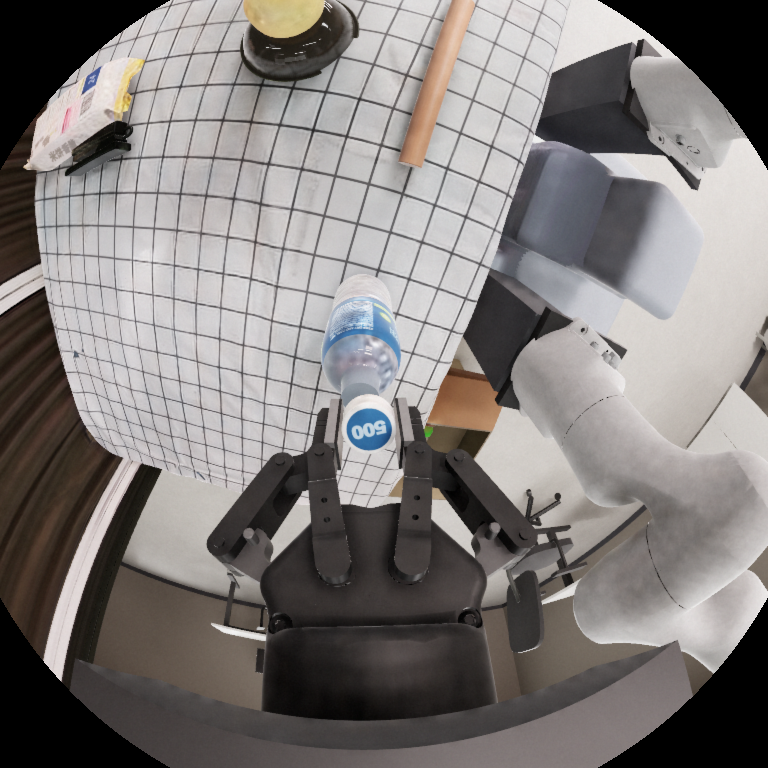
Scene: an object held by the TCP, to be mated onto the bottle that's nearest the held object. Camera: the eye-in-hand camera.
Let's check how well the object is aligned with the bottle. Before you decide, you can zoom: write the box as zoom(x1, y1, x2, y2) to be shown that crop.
zoom(320, 370, 420, 470)
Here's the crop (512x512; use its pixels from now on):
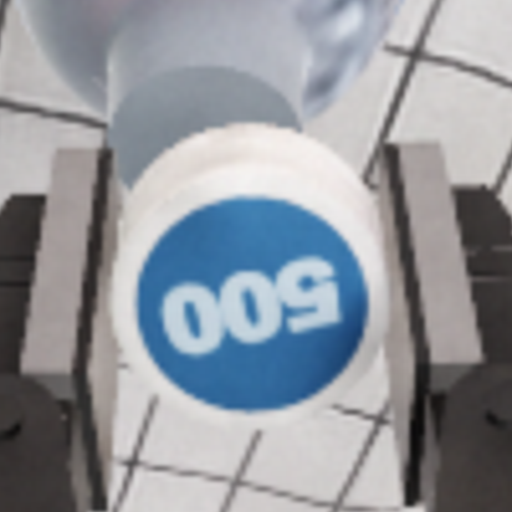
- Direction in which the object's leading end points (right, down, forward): [-0.06, -0.22, 0.97]
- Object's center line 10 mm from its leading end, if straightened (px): [251, 313]
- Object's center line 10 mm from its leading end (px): [250, 283]
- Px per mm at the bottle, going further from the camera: 6.2
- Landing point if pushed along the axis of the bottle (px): [247, 144]
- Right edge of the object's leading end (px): [383, 253]
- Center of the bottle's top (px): [205, 145]
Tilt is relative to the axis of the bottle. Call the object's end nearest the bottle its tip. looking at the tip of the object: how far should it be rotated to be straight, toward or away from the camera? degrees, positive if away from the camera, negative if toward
-23.0°
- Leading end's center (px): [249, 253]
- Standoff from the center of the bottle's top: 21 mm
